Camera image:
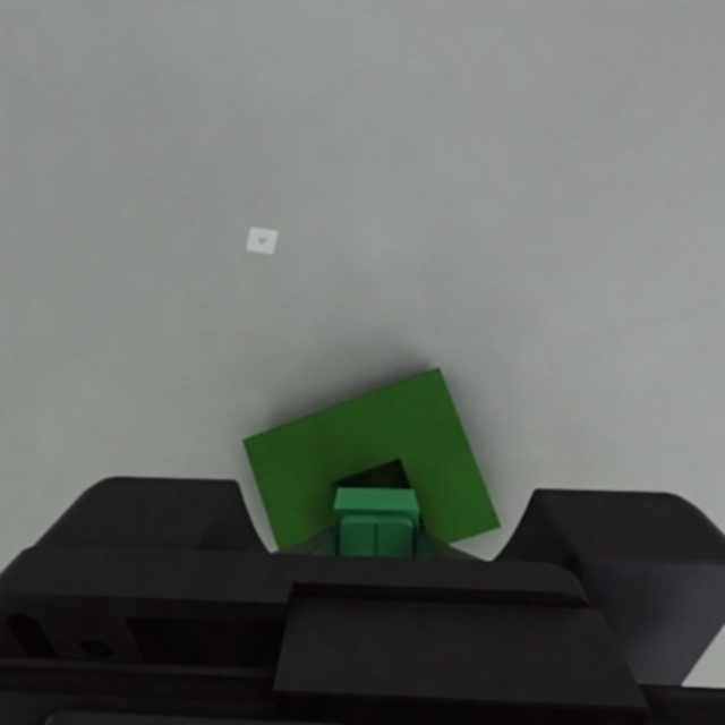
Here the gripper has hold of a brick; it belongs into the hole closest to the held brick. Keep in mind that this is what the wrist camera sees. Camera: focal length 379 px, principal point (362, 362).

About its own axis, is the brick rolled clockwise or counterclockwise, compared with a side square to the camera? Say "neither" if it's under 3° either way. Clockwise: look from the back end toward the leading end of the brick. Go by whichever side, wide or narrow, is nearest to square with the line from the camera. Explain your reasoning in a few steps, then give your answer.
Across its leading end, its midline runs from (337, 523) to (412, 525)
Square to the camera, that would run from (337, 524) to (412, 524)
So it's rolled about 2° clockwise
Final answer: neither
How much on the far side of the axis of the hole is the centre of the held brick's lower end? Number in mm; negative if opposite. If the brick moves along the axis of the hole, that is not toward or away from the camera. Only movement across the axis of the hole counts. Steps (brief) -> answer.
Leading end at (375, 524), hole at (377, 507)
Gap along the axis ≈ 11.7 mm
Pushed straight in, it lands at (377, 515)
Its miss has a component of 7.6 px to the far side
Scale that way ≈ 2.22 px/mm
Offset = 7.6 / 2.22 = 3.4 mm
Final answer: 3.4
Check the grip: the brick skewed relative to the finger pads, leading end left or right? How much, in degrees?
0°
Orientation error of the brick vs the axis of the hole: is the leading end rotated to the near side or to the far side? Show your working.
If it were straight, the brick would be seen about 20° from end-on
It's seen about 27° from end-on
Its back end leans 27 - 20 = 7° to the far side, so its leading end points to the near side
Final answer: near side
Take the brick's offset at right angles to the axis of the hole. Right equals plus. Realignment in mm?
-0.8 mm
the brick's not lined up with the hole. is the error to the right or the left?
to the right
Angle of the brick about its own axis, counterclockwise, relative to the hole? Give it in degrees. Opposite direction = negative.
-22
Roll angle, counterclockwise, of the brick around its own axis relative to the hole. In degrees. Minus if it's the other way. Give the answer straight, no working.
-22
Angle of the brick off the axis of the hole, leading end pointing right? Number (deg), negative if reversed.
-7
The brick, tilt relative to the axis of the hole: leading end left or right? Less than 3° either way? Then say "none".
left
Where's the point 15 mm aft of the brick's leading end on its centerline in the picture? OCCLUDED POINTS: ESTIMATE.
(375, 544)
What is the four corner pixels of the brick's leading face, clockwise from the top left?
(338, 487), (413, 489), (411, 561), (337, 559)
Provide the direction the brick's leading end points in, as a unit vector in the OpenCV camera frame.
[0.03, -0.07, 1.00]
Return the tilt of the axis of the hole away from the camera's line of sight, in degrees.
18
